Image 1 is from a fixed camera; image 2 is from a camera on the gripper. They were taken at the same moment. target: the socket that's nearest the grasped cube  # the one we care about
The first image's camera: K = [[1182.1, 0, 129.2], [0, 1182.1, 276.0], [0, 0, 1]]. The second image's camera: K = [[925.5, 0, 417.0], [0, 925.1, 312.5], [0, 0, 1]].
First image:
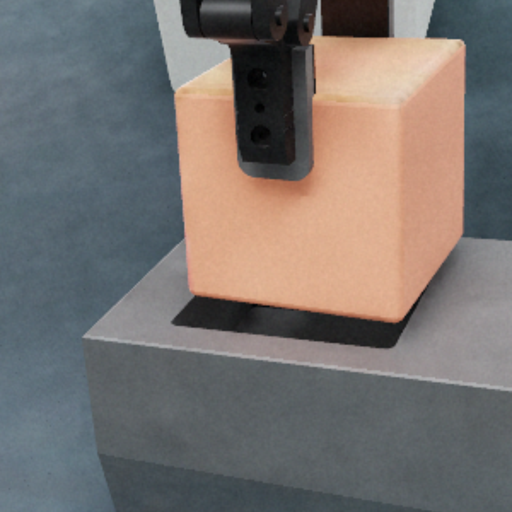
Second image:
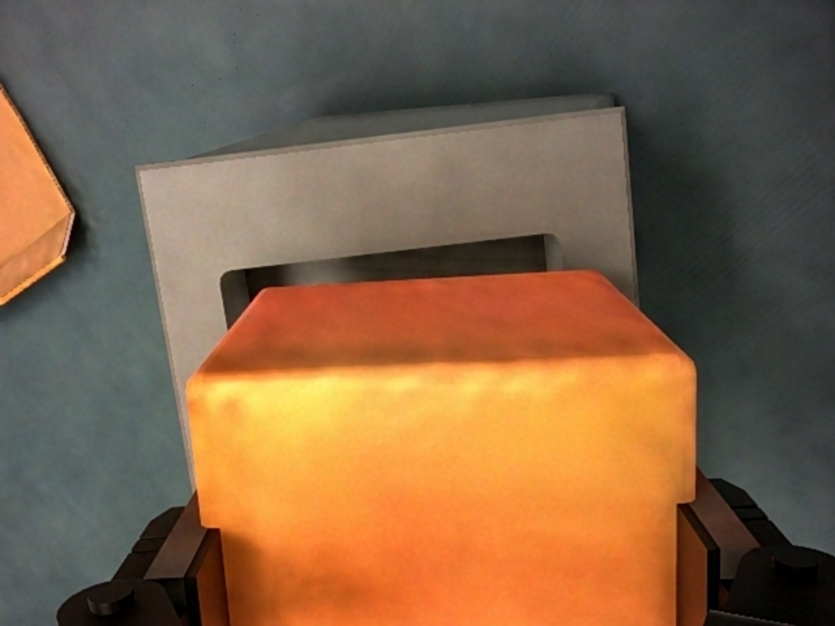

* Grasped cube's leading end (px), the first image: [329, 265]
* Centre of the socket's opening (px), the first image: [312, 287]
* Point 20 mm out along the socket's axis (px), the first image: [309, 229]
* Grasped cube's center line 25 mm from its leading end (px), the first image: [327, 193]
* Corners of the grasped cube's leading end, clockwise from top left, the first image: [187, 296], [273, 216], [463, 236], [400, 327]
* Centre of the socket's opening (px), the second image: [409, 412]
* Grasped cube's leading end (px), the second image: [439, 436]
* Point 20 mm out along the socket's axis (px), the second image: [408, 443]
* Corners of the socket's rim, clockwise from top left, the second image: [218, 271], [561, 230], [589, 544], [268, 580]
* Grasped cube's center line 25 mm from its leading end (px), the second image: [442, 482]
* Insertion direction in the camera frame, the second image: [0.00, -0.20, 0.98]
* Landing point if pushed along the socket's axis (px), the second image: [438, 428]
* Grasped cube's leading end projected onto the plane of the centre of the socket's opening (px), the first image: [330, 281]
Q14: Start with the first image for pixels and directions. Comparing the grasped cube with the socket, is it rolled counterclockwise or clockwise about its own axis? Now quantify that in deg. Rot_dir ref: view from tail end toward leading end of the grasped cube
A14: 3 deg clockwise
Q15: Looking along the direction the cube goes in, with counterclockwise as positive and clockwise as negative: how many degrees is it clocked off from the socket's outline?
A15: -3°
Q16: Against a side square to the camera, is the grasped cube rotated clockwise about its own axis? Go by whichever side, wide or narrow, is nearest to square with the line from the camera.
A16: Yes
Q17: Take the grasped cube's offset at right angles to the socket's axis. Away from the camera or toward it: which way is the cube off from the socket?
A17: away
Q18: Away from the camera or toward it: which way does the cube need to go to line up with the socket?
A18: toward
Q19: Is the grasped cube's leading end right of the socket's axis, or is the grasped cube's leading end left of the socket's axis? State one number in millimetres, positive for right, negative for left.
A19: 5.9
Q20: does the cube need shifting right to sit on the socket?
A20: no
